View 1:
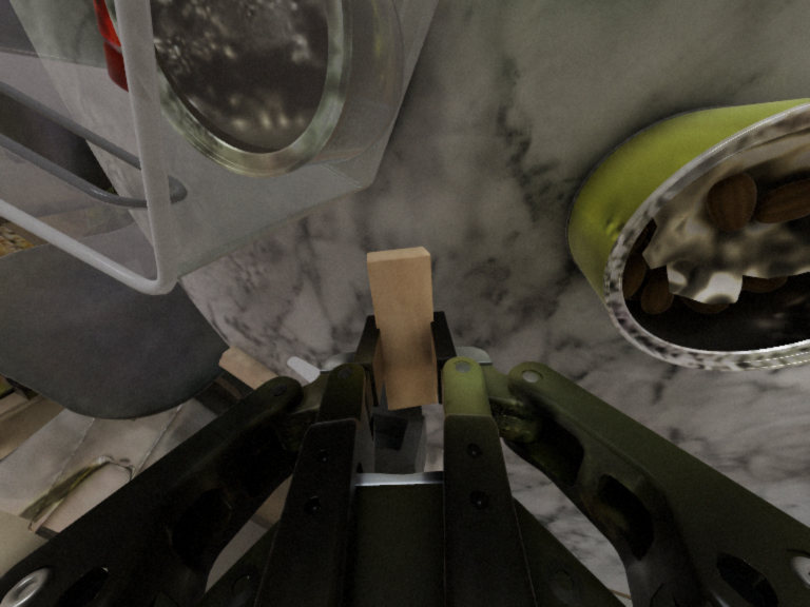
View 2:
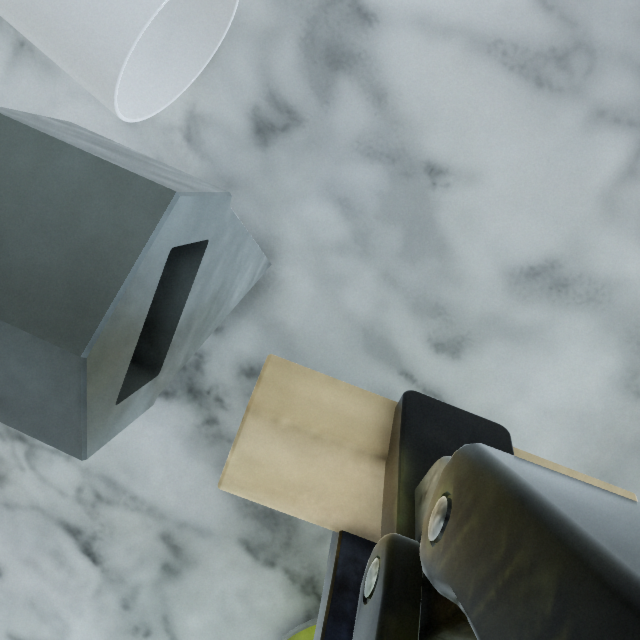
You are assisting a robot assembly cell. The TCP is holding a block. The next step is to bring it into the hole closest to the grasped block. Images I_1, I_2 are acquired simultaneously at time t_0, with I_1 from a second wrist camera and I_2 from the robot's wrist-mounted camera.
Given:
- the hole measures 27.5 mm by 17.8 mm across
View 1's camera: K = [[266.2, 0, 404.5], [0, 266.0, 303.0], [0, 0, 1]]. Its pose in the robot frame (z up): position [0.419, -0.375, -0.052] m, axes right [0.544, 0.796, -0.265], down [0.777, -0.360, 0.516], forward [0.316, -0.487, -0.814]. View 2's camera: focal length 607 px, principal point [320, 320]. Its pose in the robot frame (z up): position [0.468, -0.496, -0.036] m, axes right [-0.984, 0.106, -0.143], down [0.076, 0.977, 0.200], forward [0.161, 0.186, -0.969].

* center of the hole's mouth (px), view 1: [379, 429]
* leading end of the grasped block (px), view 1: [411, 396]
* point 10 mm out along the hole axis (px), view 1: [377, 417]
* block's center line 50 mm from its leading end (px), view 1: [402, 310]
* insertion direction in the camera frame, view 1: [0.09, 0.85, 0.51]
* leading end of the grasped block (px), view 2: [241, 421]
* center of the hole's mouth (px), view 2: [164, 318]
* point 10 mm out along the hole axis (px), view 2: [218, 343]
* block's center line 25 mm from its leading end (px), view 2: [364, 467]
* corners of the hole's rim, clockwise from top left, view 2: [171, 247], [209, 239], [159, 374], [114, 407]
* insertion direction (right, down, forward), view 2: [-0.91, -0.41, 0.05]
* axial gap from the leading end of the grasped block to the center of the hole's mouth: 17.5 mm
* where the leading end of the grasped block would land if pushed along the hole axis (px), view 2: [158, 382]
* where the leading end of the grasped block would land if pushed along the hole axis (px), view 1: [413, 417]
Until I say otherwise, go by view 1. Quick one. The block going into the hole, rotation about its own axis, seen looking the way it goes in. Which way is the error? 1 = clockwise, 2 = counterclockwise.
2
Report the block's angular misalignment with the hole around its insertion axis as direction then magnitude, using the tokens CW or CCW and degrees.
CCW 23
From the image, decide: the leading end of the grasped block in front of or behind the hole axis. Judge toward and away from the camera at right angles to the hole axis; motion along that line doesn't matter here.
behind
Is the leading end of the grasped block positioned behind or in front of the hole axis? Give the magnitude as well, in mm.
behind, 2.8 mm
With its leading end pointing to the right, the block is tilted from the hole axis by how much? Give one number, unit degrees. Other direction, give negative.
-1
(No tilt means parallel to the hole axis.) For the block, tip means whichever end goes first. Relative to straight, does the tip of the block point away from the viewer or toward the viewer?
toward
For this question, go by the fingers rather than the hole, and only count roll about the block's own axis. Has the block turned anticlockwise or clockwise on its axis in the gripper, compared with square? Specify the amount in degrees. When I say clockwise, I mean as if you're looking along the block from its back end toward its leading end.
anticlockwise, 8°
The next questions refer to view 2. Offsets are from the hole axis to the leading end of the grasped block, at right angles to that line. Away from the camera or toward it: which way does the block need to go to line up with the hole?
toward
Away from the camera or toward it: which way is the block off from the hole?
away
